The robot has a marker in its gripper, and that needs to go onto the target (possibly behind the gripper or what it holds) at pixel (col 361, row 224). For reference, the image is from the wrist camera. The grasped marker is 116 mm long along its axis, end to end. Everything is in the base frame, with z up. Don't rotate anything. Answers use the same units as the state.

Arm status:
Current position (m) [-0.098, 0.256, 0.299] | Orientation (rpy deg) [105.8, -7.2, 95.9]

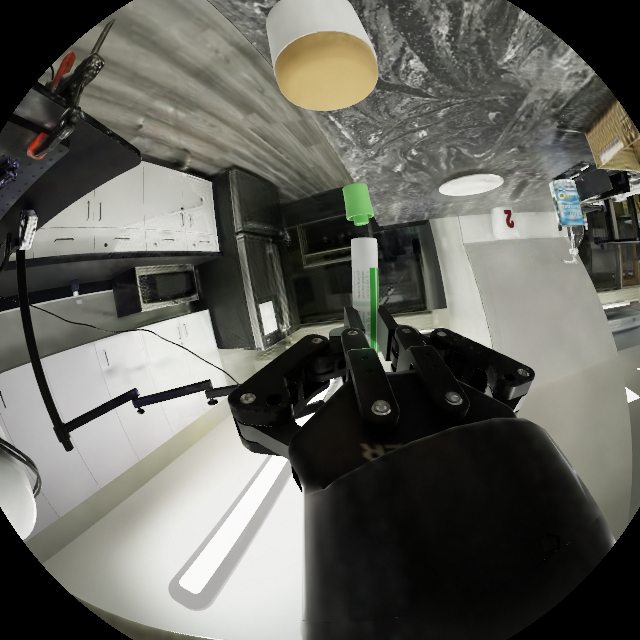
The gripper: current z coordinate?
0.299 m
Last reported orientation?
[105.8, -7.2, 95.9]
